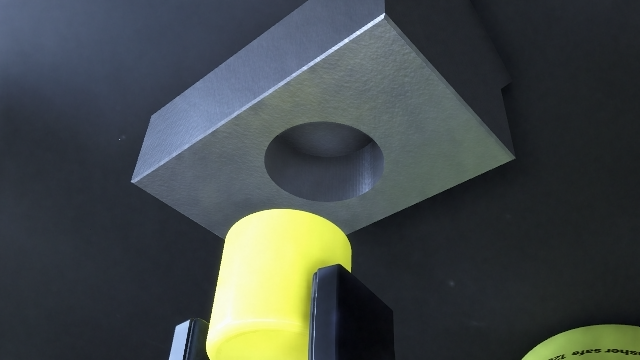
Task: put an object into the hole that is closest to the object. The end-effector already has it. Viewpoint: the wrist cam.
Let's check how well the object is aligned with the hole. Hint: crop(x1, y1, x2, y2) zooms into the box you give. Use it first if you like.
crop(110, 20, 450, 360)
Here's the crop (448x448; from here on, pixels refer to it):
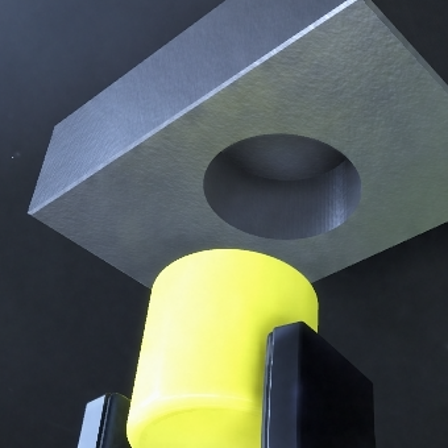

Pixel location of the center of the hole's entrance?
[282, 190]

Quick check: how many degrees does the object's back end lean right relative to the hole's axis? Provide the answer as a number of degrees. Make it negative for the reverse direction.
0

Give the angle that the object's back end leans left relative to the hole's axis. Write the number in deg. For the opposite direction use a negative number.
0

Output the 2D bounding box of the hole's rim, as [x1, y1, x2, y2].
[203, 133, 361, 239]

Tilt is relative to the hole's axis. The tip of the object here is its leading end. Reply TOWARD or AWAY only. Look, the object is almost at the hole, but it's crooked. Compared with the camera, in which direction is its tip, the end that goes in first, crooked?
AWAY

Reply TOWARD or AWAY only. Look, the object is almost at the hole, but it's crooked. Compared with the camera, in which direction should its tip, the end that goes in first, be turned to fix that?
TOWARD

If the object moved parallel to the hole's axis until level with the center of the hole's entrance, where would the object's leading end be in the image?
[244, 195]

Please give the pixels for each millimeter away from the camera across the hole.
3.3

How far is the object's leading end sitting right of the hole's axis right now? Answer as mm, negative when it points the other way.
-8

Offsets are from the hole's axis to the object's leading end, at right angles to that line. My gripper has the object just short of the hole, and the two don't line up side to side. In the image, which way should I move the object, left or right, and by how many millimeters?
Right, 8 mm

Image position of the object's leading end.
[234, 303]

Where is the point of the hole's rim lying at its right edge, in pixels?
[361, 196]

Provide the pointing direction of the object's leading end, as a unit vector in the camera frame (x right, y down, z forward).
[0.05, -0.72, 0.69]

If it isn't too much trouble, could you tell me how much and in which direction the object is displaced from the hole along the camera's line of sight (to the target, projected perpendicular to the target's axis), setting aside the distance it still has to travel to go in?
2 mm away from the camera

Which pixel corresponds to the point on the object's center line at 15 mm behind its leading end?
[227, 372]
